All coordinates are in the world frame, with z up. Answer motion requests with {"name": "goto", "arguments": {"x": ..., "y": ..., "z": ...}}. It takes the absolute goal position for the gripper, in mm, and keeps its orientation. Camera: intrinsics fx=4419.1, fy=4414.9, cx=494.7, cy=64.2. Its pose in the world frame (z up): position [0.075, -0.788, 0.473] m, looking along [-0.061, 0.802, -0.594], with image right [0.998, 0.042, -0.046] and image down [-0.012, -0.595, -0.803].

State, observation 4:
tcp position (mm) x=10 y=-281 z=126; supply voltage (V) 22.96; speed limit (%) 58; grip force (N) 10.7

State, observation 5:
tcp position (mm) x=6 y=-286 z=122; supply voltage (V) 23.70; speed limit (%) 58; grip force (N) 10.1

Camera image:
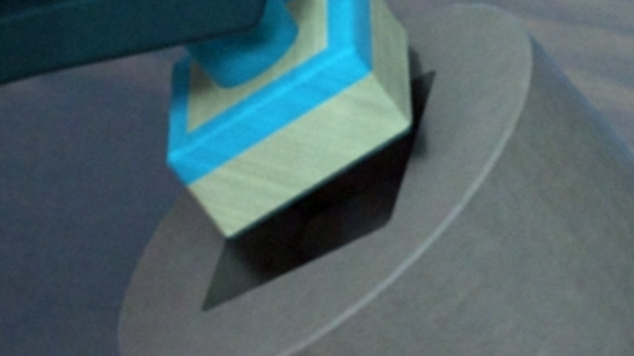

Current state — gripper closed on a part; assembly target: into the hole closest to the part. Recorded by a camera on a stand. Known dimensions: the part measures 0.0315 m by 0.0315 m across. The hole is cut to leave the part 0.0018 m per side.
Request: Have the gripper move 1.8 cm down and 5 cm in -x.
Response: {"name": "goto", "arguments": {"x": -44, "y": -286, "z": 104}}
